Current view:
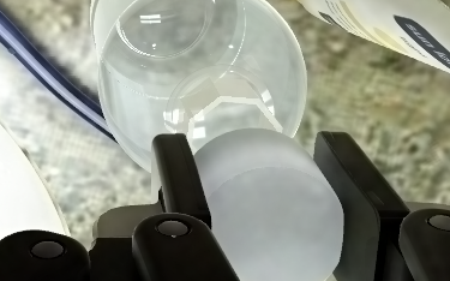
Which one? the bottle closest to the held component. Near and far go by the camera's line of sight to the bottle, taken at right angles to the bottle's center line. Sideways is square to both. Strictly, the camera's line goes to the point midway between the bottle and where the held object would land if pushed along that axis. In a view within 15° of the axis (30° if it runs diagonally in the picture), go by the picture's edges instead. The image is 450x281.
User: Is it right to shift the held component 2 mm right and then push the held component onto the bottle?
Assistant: Yes. It's already straight, so go ahead.
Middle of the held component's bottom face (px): (249, 194)
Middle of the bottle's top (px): (233, 142)
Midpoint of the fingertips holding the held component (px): (246, 176)
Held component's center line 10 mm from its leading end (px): (260, 217)
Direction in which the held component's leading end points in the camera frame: [-0.01, -0.26, 0.97]
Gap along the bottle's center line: 28 mm
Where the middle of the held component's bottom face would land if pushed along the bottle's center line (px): (225, 145)
